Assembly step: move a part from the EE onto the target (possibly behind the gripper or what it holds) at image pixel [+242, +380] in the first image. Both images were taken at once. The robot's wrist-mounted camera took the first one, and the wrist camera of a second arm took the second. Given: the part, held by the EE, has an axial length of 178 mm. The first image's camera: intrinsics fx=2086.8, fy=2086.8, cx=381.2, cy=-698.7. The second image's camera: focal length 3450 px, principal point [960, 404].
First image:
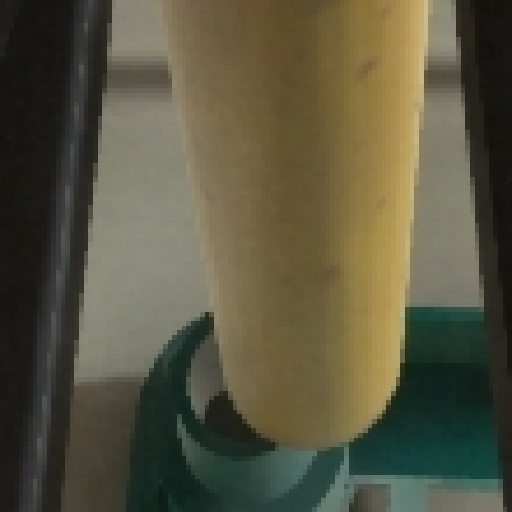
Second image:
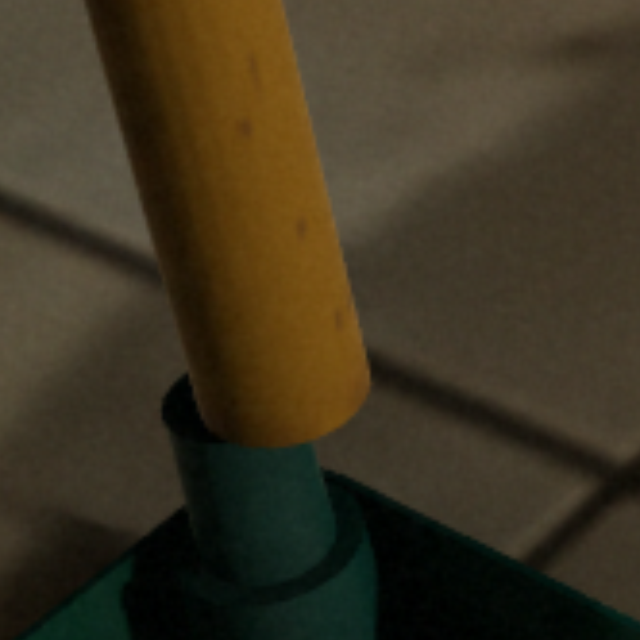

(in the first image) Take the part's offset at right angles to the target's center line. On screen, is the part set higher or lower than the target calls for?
higher

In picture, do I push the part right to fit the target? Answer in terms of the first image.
No

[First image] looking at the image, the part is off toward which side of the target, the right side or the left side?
the right side
